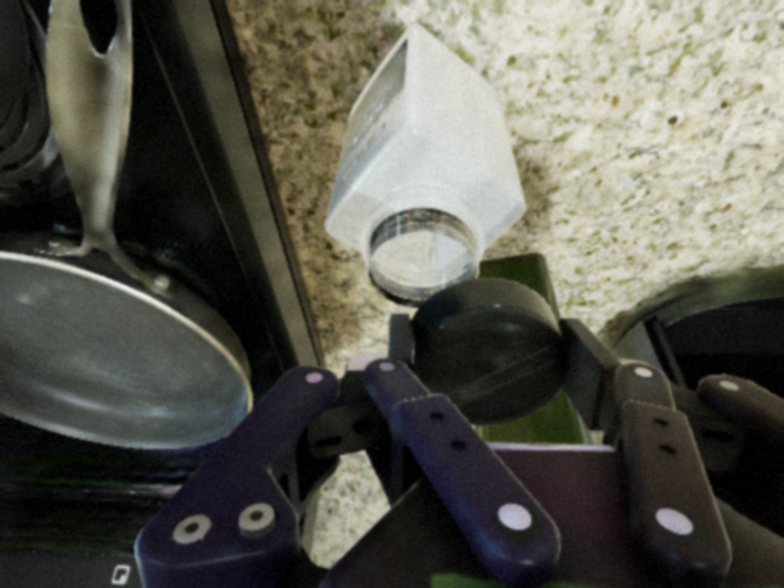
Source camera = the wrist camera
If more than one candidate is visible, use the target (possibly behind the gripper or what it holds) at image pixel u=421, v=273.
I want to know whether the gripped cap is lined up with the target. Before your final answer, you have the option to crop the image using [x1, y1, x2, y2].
[310, 140, 710, 540]
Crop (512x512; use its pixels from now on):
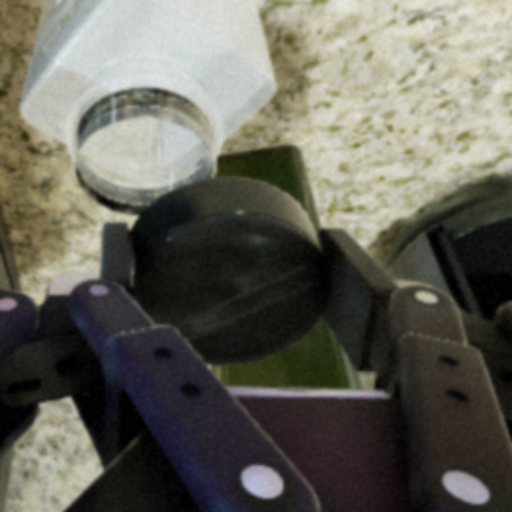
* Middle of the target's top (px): [143, 170]
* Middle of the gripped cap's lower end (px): [218, 253]
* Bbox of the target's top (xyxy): [70, 113, 217, 218]
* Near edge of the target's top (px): [137, 113]
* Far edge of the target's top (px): [148, 218]
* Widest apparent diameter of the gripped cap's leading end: 190 px
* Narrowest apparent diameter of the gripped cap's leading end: 141 px
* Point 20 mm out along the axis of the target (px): [143, 216]
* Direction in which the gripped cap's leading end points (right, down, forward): [0.03, -0.58, 0.81]
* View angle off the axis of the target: 45°
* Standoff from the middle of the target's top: 35 mm
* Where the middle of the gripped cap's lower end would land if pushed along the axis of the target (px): [209, 170]
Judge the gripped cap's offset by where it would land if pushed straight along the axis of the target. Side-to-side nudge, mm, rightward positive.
-22 mm
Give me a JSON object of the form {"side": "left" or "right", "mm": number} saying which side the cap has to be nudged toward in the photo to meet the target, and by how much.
{"side": "left", "mm": 22}
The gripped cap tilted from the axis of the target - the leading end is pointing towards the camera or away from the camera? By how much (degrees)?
Away, 11°
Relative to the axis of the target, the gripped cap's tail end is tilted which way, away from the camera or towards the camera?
Towards
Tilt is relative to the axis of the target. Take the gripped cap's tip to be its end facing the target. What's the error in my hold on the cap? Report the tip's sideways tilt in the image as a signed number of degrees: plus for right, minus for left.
-3°
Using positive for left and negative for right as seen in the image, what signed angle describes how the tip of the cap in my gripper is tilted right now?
3°
